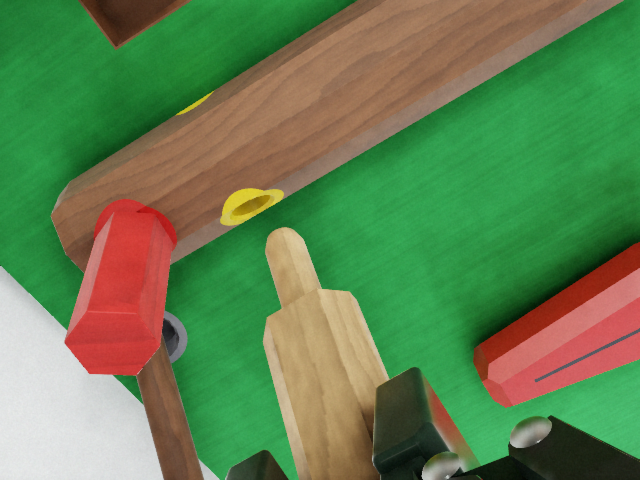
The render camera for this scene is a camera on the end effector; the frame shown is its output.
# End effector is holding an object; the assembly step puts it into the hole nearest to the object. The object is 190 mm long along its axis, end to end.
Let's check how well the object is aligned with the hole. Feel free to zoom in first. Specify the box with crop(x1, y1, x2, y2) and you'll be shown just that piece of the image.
crop(140, 140, 380, 380)
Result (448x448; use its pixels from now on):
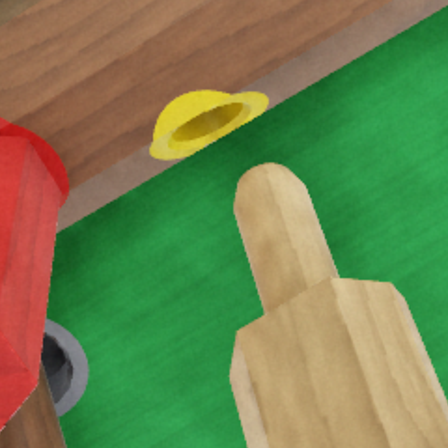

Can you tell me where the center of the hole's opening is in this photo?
[209, 125]

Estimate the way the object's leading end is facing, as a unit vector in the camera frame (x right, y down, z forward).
[-0.26, -0.66, 0.71]

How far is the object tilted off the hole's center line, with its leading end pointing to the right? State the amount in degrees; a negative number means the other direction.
5

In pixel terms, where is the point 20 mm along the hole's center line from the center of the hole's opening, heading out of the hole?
[288, 290]

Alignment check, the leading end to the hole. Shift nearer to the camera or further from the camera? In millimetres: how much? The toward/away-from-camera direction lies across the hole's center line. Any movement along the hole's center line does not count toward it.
0 mm

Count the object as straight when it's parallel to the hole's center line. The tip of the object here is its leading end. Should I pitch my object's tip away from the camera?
No.

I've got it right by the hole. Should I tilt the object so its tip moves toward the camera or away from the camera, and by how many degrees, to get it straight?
Tip toward the camera, 31°

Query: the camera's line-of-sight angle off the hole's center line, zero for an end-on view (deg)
71°

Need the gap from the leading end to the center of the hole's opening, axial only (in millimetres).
9 mm

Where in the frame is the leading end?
[264, 183]

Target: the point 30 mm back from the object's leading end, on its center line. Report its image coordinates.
[337, 401]

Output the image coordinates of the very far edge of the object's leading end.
[273, 205]

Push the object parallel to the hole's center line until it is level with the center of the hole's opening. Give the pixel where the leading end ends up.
[231, 114]

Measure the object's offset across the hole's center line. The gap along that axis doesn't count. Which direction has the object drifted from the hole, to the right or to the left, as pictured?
It has drifted to the right.

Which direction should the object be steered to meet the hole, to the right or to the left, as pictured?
It should be steered to the left.
